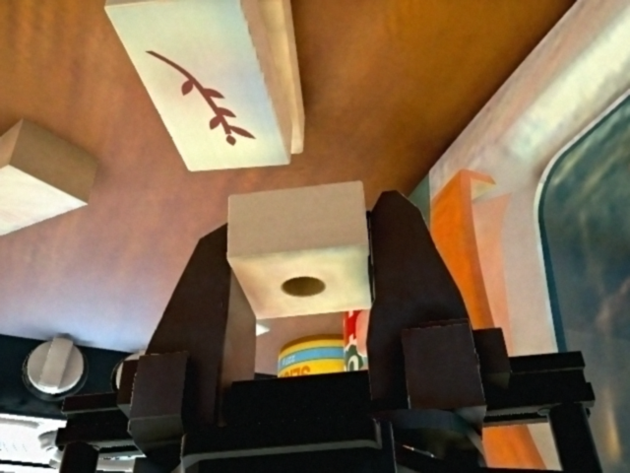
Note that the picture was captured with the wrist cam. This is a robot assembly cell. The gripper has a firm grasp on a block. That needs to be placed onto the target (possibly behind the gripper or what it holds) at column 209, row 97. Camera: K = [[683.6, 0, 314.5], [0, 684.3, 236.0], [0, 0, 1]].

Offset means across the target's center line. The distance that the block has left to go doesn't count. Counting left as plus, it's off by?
-25.6 mm
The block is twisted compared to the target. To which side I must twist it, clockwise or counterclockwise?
Counterclockwise
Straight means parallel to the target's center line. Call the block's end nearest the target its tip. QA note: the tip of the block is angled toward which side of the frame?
Left
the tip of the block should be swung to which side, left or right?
right
